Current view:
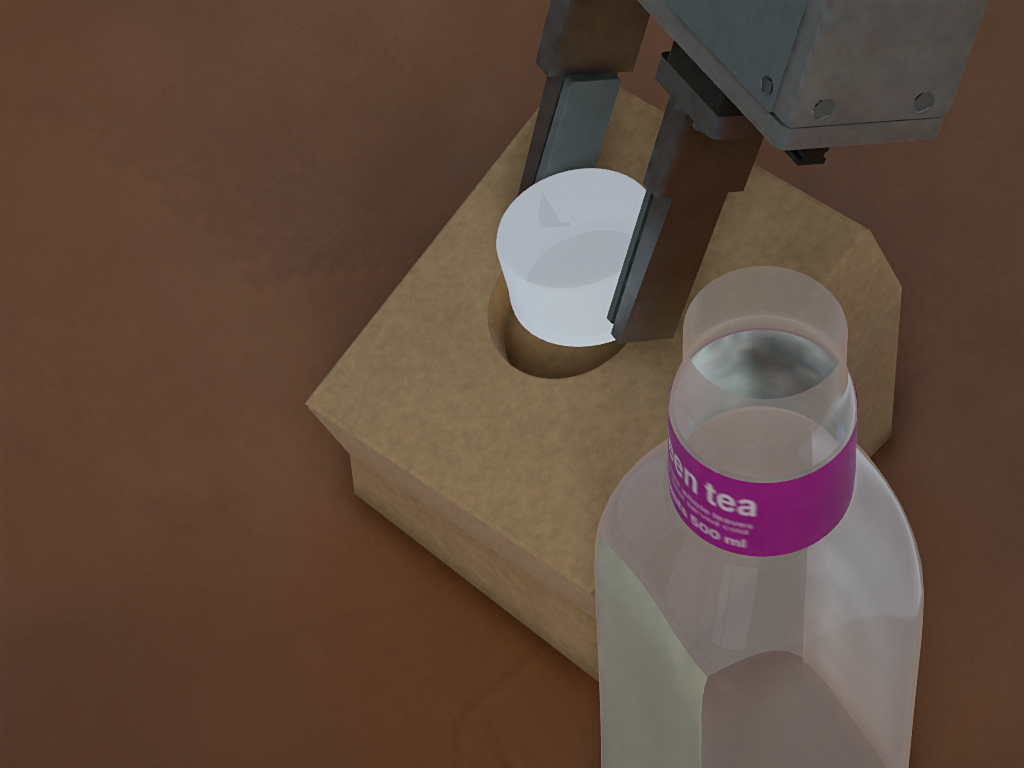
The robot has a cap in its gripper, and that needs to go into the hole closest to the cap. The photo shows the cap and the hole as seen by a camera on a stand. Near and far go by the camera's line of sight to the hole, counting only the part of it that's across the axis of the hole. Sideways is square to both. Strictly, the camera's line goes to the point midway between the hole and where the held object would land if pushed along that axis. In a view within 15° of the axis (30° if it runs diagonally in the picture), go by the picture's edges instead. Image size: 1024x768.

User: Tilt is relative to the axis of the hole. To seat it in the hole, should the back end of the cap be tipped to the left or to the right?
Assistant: left
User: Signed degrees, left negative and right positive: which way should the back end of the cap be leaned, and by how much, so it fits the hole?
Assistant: -12.8°
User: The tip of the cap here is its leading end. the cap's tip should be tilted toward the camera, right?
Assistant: no
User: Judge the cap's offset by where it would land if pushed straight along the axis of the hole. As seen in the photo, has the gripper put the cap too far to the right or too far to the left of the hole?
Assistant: It has put it too far to the right.
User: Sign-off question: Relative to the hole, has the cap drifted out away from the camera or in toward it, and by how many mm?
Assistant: In toward the camera, 6.5 mm
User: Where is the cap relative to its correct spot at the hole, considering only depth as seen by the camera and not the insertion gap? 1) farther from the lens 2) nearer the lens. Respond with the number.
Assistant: 2
